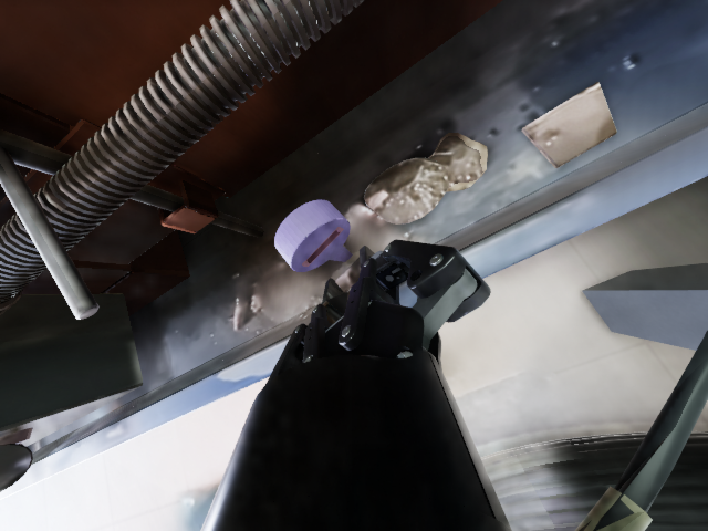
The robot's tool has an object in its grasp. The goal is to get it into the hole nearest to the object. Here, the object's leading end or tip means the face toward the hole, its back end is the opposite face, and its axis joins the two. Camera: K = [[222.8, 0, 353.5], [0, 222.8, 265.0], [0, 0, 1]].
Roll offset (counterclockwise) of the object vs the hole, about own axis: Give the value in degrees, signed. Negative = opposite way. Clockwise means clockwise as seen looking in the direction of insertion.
9
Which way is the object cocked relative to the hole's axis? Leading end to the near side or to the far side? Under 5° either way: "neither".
neither
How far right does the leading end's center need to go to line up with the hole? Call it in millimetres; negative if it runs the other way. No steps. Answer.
-6.5
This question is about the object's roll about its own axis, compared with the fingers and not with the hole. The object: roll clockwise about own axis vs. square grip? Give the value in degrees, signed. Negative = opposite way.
-1
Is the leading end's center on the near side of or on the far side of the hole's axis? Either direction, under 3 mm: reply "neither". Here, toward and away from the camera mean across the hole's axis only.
Far side
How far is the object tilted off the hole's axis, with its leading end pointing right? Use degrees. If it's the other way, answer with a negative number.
2
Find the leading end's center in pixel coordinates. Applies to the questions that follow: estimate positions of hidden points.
[350, 267]
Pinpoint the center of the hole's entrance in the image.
[322, 247]
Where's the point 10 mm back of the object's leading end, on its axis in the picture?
[357, 276]
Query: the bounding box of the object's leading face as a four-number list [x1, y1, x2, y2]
[333, 252, 366, 281]
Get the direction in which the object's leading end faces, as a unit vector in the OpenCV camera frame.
[-0.61, -0.74, 0.27]
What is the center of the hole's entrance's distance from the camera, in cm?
19.3 cm
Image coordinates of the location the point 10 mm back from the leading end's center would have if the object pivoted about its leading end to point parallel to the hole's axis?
[357, 275]
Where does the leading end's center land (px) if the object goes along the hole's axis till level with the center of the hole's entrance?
[332, 247]
